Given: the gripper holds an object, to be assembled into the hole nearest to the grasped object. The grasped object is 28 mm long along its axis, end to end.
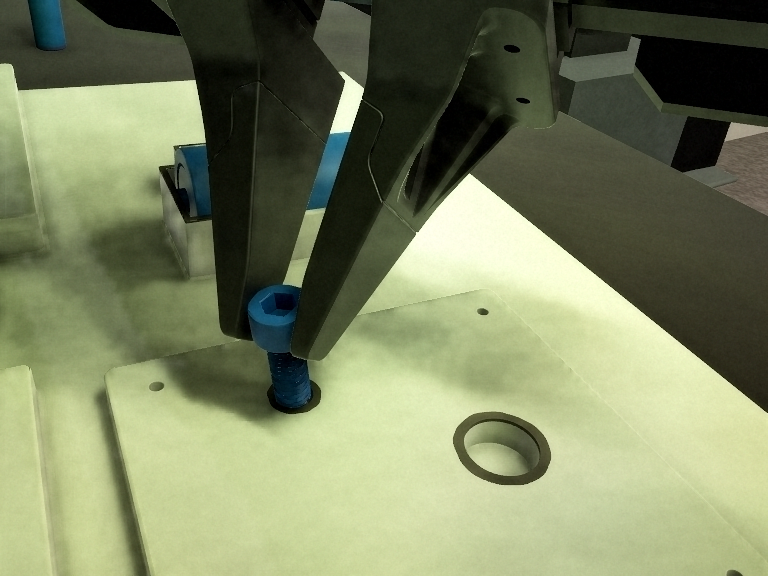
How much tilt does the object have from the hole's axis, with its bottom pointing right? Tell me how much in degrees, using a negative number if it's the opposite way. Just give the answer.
7

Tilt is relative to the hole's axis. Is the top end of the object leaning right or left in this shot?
Left.
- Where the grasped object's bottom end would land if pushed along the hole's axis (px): (293, 401)

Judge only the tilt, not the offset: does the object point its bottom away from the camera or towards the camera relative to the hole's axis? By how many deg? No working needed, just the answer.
5° away

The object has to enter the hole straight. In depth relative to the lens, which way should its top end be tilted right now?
Away from the lens
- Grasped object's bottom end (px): (293, 395)

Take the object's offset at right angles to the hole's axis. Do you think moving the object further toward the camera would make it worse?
Yes

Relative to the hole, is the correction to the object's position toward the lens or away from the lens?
Away from the lens

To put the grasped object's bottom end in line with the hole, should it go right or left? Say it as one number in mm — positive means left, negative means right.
-0.3
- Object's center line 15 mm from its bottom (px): (285, 349)
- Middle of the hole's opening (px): (294, 394)
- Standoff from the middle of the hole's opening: 2.0 mm
